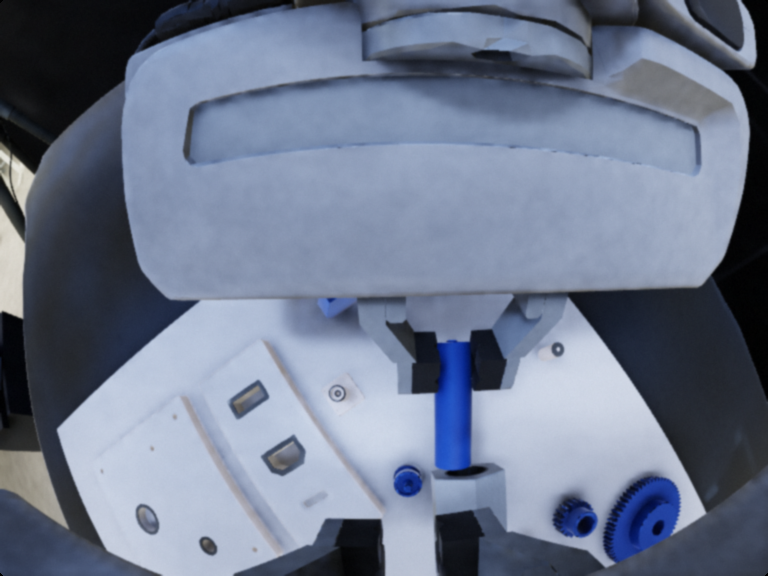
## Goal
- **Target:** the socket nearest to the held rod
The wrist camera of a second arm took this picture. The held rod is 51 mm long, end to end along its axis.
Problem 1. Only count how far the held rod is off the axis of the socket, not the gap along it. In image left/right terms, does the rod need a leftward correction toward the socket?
No

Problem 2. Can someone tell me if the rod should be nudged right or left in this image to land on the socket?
It should be nudged right.

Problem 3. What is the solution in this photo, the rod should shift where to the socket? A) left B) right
B

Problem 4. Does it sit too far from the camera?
No.

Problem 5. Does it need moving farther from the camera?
Yes.

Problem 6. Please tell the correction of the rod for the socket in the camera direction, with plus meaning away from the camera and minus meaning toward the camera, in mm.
+4.6 mm

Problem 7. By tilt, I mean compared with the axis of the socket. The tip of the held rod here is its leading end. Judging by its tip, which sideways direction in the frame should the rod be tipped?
Right

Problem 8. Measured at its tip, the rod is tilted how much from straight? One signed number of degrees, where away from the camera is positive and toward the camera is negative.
+8°

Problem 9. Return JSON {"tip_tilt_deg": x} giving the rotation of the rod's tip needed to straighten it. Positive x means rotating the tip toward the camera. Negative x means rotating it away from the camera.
{"tip_tilt_deg": 8}
